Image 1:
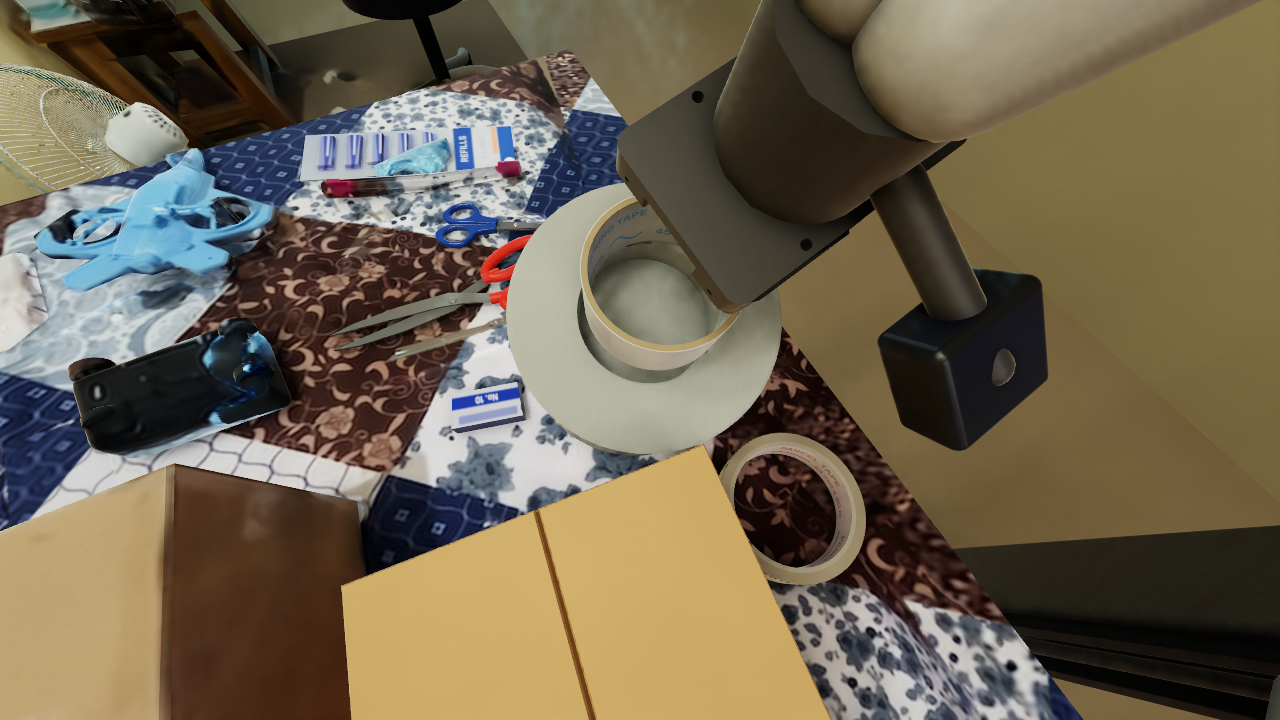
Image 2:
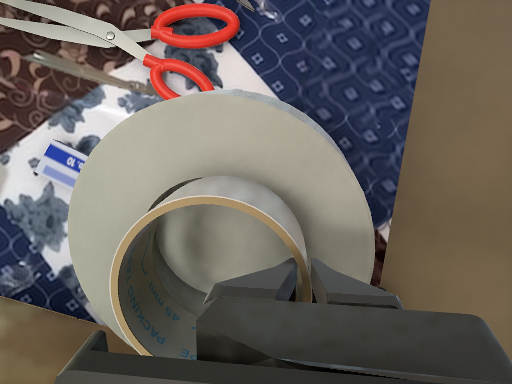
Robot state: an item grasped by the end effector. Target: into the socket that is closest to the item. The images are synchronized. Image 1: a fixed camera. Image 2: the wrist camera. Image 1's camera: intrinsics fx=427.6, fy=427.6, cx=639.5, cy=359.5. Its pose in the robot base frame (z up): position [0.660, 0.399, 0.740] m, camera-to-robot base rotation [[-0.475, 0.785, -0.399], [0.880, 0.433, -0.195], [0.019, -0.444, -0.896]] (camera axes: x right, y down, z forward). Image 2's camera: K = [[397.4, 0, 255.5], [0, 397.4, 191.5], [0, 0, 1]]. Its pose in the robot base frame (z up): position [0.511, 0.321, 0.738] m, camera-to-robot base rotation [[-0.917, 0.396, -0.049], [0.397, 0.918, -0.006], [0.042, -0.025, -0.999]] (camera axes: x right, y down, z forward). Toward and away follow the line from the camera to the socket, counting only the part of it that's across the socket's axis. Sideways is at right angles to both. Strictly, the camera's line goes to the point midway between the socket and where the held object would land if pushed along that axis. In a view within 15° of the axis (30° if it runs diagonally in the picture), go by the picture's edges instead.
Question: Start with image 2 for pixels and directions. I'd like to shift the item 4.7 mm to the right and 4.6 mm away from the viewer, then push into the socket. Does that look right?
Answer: No. That move goes the wrong way. Swing the item's rear end 5° away from the viewer, pivoting on its leading end. Shift the item 4.7 mm to the left and 4.6 mm away from the viewer. Then guide it straight in.
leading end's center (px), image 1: [655, 300]
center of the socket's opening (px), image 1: [648, 312]
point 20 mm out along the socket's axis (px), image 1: [653, 304]
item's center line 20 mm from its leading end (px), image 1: [660, 287]
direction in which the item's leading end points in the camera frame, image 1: [-0.08, 0.21, 0.97]
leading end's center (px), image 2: [224, 255]
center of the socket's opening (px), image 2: [215, 253]
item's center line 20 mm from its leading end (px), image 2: [218, 270]
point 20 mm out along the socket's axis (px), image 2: [207, 271]
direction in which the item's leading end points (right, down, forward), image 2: [0.06, -0.21, 0.98]
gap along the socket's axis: 6.4 mm
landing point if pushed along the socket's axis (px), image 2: [226, 249]
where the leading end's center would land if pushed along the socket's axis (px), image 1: [654, 303]
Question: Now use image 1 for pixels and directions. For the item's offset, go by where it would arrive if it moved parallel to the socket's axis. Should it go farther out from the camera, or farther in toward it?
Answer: Farther in toward the camera, 6.6 mm.
